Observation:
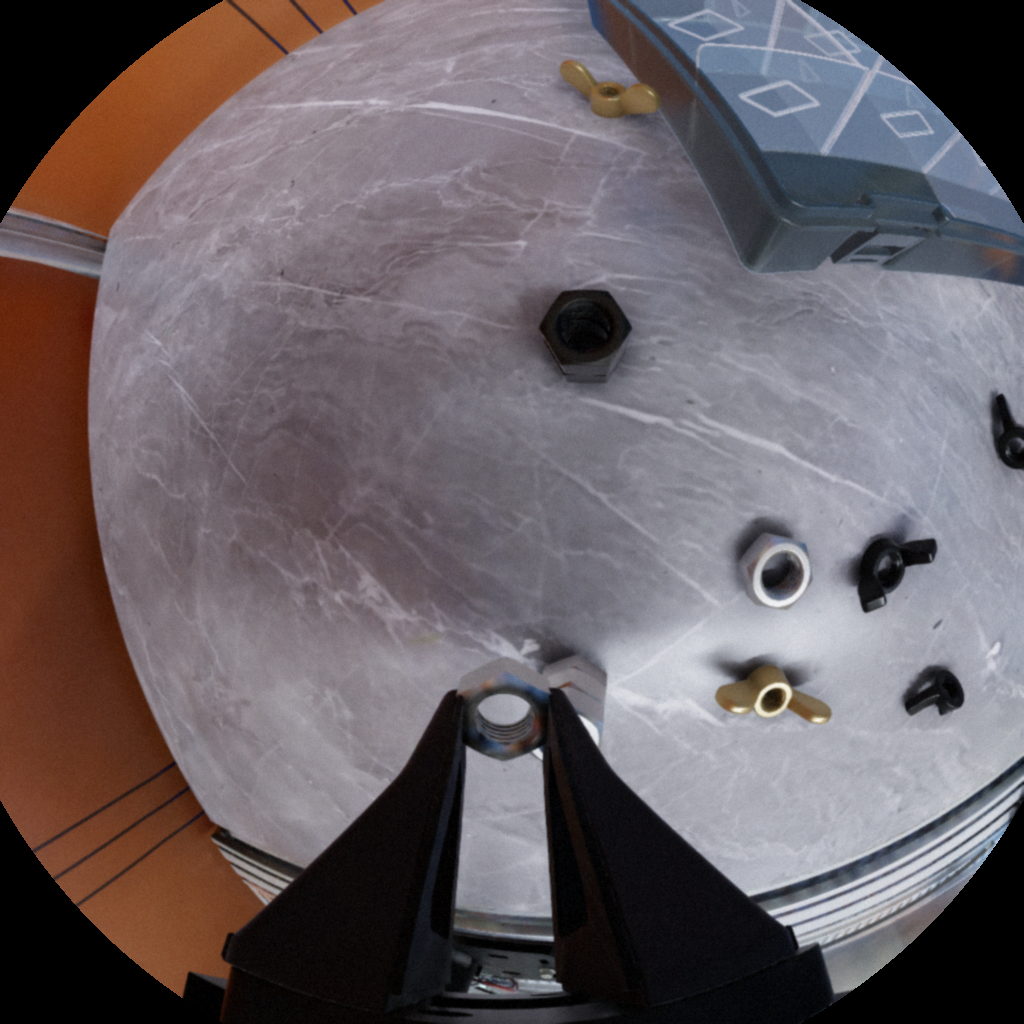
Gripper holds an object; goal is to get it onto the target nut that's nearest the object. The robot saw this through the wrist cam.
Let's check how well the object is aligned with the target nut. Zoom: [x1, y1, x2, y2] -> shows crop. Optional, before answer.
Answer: [350, 510, 670, 830]
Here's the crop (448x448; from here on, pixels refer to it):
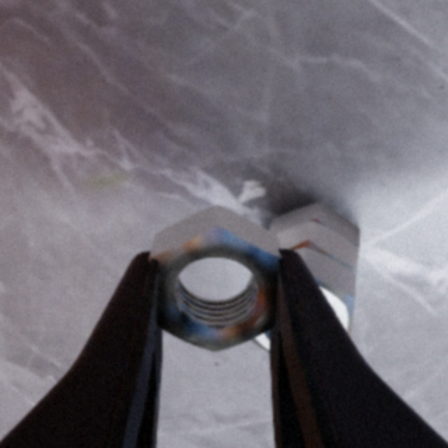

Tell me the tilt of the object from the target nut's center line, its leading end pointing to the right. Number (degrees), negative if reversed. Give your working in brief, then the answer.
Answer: Leading end at x=215, y=264
10 mm back along its center line: x=216, y=290
If it were straight, that would be at x=200, y=292
The difference has a component of 13.6 px to the right
At about 5.69 px/mm, that's 13.6 / 5.69 = 2.4 mm
Its tail end leans asin(2.4 / 10) = 14° that way, so its leading end points to the left
So: -14

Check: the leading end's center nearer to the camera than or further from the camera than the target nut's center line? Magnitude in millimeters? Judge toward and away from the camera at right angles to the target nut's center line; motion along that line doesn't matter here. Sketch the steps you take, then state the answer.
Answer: Leading end at x=215, y=264, target nut at x=296, y=323
Gap along the axis ≈ 8.8 mm
Pushed straight on, it lands at x=226, y=243
Its miss has a component of 55.3 px nearer to the camera
Scale that way ≈ 3.8 px/mm
Offset = 55.3 / 3.8 = 14.6 mm
So: 14.6 mm nearer

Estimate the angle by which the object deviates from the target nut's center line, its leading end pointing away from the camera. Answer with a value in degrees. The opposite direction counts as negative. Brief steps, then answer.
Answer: Leading end at x=215, y=264
10 mm back along its center line: x=216, y=290
If it were straight, that would be at x=200, y=292
The difference has a component of 6.1 px nearer to the camera
At about 4.36 px/mm, that's 6.1 / 4.36 = 1.4 mm
Its tail end leans asin(1.4 / 10) = 8° that way, so its leading end points further from the camera
So: +8
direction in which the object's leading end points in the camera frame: [-0.03, -0.02, 1.00]
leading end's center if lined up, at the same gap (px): x=290, y=348
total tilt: 16°
